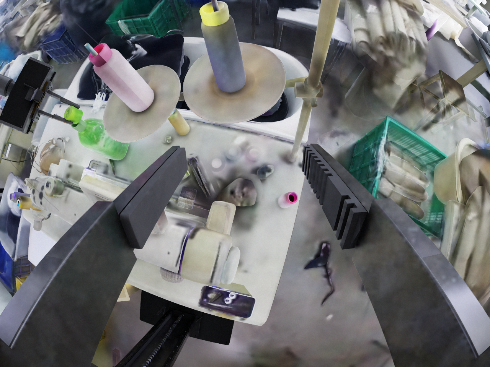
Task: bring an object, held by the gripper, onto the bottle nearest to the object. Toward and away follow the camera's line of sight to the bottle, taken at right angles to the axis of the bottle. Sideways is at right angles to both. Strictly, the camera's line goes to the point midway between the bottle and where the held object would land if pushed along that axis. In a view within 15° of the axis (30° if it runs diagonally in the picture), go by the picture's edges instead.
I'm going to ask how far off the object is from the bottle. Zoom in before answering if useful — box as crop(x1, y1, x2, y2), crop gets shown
crop(30, 80, 130, 180)
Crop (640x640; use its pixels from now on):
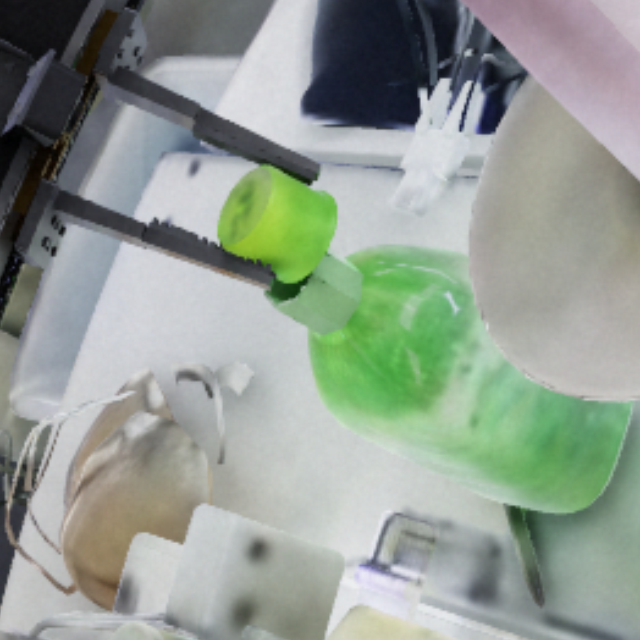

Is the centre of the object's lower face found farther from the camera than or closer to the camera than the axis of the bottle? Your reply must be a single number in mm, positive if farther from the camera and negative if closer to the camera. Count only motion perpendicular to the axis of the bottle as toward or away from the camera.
-2

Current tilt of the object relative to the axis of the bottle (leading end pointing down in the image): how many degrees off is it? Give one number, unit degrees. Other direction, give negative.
-1
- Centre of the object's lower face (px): (305, 237)
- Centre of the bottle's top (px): (290, 270)
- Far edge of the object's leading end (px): (283, 224)
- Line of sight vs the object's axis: 54°
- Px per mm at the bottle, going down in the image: 2.7
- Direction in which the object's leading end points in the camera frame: [0.04, 0.16, 0.99]
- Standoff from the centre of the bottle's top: 3 mm
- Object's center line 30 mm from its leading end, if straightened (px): (255, 205)
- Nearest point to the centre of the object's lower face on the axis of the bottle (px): (285, 267)
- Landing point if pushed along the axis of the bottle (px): (310, 241)
